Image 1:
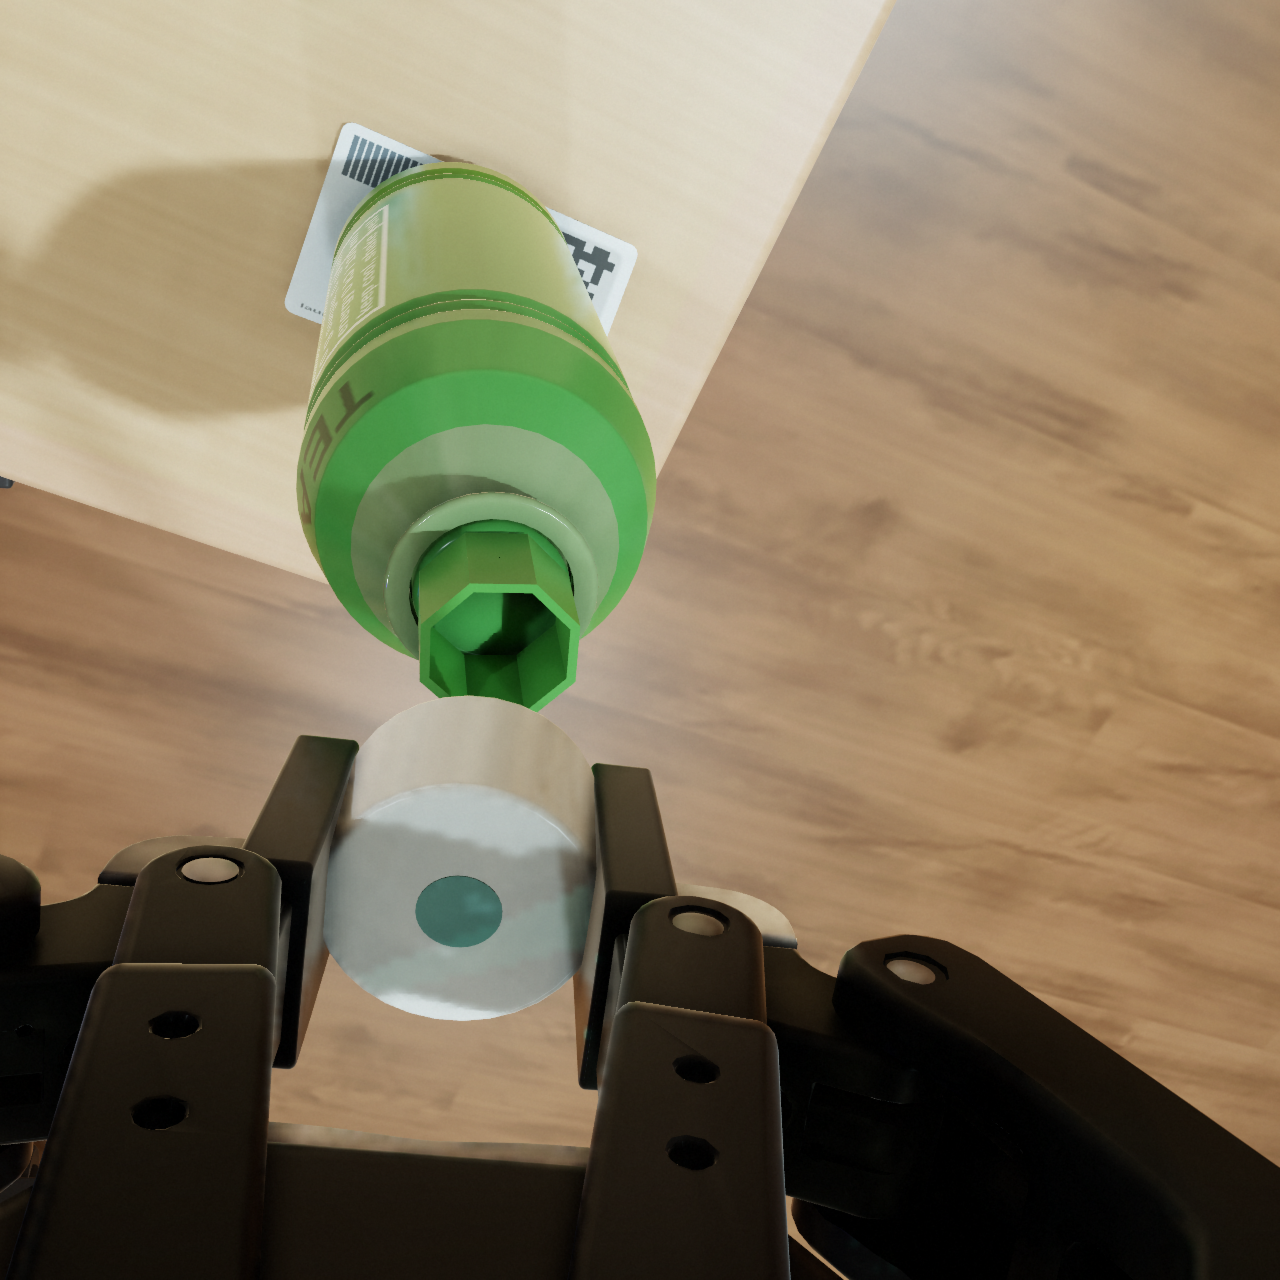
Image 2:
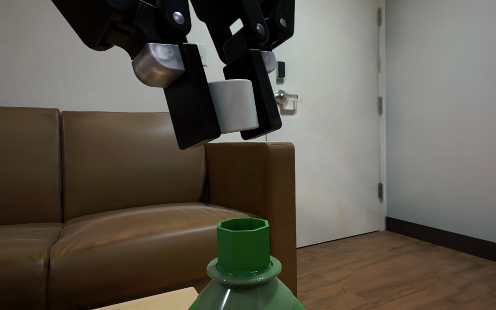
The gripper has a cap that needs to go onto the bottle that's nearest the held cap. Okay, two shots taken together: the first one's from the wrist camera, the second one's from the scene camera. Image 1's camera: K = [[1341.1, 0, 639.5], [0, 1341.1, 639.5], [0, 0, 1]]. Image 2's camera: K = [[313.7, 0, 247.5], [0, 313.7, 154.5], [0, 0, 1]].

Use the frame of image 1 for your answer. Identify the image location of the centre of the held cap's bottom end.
(472, 805)

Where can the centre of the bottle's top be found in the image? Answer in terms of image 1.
(499, 654)

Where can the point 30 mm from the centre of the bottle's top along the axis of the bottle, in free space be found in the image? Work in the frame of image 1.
(514, 773)

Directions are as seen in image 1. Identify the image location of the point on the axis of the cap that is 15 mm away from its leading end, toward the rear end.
(463, 880)

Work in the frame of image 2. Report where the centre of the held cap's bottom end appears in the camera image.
(225, 133)

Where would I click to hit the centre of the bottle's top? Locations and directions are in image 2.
(243, 224)

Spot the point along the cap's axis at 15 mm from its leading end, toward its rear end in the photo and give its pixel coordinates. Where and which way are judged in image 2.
(219, 99)

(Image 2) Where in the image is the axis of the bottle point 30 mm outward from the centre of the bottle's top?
(241, 157)

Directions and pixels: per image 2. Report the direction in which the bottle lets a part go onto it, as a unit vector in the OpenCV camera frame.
[0.03, 1.00, 0.05]

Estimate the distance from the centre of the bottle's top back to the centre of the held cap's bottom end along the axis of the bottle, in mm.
41.0

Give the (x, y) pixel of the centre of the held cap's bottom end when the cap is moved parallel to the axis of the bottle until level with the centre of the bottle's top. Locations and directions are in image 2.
(228, 225)

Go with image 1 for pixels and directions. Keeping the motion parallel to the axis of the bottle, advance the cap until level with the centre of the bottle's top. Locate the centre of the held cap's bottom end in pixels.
(459, 633)

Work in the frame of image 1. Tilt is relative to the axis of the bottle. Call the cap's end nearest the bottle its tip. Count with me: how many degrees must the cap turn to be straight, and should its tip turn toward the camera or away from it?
5 degrees, toward the camera.

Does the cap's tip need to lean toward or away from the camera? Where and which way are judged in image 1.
It needs to lean toward the camera.

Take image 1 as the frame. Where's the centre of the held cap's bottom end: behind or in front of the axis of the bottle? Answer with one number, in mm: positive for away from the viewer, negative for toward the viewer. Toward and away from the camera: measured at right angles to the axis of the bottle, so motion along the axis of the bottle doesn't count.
-4.0

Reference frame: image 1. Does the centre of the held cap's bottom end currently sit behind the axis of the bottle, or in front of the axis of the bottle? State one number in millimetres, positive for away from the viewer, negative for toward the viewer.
-4.0

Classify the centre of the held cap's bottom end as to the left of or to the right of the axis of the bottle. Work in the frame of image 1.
left

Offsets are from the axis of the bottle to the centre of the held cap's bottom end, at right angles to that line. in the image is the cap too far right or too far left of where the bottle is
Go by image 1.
too far left

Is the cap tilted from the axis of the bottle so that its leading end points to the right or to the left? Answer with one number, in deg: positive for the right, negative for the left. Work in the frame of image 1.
6

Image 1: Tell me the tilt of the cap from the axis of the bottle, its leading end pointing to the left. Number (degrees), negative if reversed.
-6

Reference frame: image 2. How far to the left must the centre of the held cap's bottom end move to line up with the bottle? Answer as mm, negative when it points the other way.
-6.6

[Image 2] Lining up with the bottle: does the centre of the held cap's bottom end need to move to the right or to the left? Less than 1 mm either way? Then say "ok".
right
